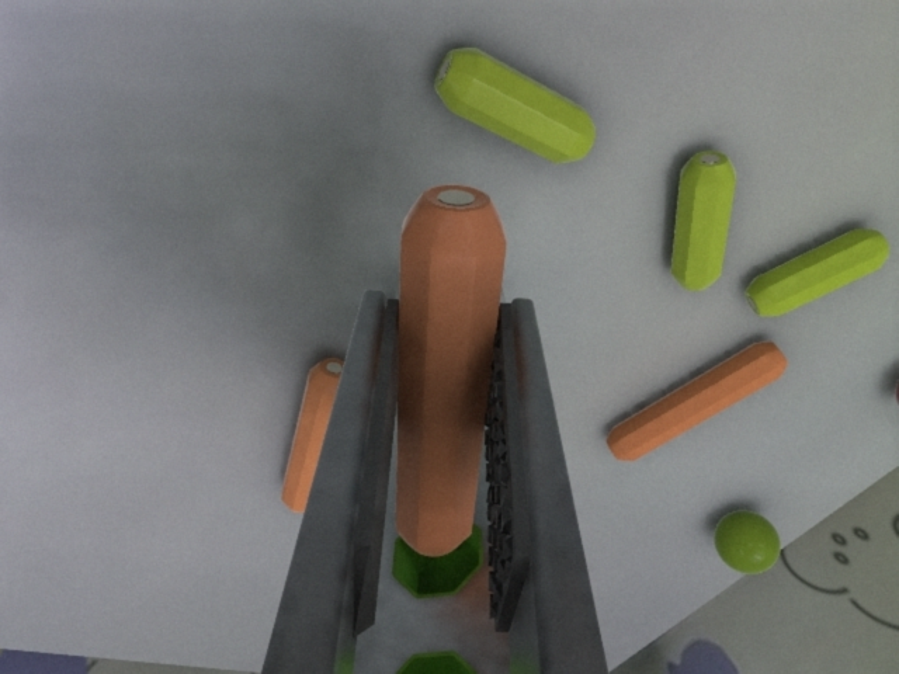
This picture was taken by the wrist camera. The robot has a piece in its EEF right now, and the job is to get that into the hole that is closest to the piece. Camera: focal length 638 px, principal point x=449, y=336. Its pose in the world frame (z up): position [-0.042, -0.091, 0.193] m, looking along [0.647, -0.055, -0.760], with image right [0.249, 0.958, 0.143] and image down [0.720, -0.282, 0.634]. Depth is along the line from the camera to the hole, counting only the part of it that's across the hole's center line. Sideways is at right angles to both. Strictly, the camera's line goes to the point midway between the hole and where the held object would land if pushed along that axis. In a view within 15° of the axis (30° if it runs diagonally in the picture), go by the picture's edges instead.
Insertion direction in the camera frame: [0.25, 0.72, 0.65]
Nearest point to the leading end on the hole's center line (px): x=432, y=543
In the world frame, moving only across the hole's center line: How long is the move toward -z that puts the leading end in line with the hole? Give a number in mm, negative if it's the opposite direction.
-1.5
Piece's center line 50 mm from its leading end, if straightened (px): x=360, y=396
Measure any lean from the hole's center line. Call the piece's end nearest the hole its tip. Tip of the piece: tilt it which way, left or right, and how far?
19° to the right
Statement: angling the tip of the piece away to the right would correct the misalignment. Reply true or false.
true
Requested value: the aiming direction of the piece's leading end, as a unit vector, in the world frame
[0.94, -0.32, 0.08]
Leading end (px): x=432, y=537
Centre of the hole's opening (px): x=437, y=552
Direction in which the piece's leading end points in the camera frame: [-0.06, 0.82, 0.57]
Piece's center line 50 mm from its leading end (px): x=444, y=368
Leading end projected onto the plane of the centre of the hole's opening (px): x=437, y=546
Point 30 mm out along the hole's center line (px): x=399, y=479
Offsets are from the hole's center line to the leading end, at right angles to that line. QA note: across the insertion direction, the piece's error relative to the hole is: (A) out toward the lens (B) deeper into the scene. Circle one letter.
B
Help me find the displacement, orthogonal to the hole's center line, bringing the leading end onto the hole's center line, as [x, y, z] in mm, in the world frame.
[0.0, -0.2, 1.5]
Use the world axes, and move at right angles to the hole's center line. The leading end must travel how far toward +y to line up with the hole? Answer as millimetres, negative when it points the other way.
-0.2
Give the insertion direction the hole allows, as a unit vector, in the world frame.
[1.00, 0.00, 0.00]
